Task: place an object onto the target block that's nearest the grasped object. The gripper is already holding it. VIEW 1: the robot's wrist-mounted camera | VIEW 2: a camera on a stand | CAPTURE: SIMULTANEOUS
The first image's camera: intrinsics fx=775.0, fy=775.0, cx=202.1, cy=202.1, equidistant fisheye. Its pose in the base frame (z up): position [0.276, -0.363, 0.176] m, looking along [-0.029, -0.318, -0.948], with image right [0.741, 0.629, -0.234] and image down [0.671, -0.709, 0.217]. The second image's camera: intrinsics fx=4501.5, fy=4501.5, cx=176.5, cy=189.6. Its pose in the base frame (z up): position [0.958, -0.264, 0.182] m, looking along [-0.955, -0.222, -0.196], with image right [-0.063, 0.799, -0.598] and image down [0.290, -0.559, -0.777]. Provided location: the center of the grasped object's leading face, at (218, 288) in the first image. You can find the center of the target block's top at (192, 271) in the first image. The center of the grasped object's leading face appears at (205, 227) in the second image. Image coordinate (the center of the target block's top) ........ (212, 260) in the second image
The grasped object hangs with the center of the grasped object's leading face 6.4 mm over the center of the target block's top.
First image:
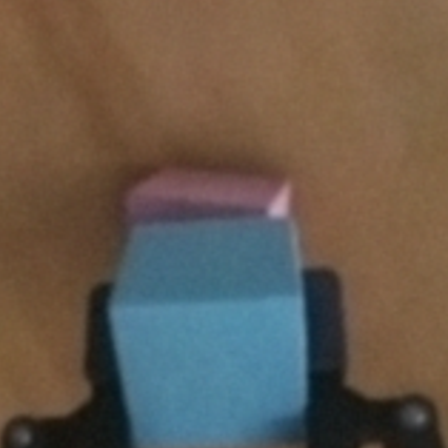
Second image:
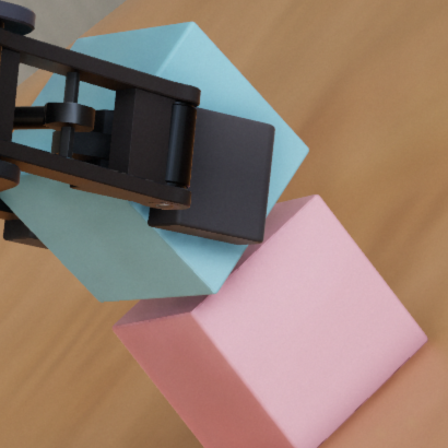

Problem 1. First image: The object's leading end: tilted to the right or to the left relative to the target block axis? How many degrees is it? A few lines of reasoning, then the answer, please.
Leading end at (218, 288)
20 mm back along its center line: (214, 346)
If it were straight, that would be at (193, 326)
The difference has a component of 20.2 px to the right
At about 5.7 px/mm, that's 20.2 / 5.7 = 3.5 mm
Its back end leans asin(3.5 / 20) = 10° that way, so its leading end points to the left
Answer: 10° left
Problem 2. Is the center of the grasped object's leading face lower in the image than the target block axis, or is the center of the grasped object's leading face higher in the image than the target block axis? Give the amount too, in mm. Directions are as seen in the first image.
1.0 mm lower
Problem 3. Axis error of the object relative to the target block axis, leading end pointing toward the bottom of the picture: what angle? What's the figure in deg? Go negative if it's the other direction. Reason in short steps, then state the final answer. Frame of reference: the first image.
Leading end at (218, 288)
20 mm back along its center line: (214, 346)
If it were straight, that would be at (193, 326)
The difference has a component of 19.9 px toward the bottom of the picture
At about 5.35 px/mm, that's 19.9 / 5.35 = 3.7 mm
Its back end leans asin(3.7 / 20) = 11° that way, so its leading end points toward the top of the picture
Answer: -11
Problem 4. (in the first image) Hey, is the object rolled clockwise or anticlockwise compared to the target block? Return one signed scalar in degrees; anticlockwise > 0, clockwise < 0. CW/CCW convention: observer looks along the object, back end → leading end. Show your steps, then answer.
Across its leading end, its midline runs from (142, 293) to (296, 284)
Matched to the target block, that would run from (141, 284) to (296, 292)
So it's rolled about 7° anticlockwise
Answer: +7
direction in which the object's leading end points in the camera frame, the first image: [0.05, -0.40, 0.91]
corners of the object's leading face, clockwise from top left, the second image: (193, 162), (312, 149), (217, 296), (99, 304)
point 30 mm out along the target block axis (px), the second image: (98, 113)
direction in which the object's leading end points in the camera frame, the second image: [0.62, 0.66, 0.43]
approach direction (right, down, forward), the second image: [0.60, 0.78, 0.20]
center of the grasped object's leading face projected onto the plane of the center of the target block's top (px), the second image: (229, 259)
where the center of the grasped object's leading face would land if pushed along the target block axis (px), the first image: (225, 278)
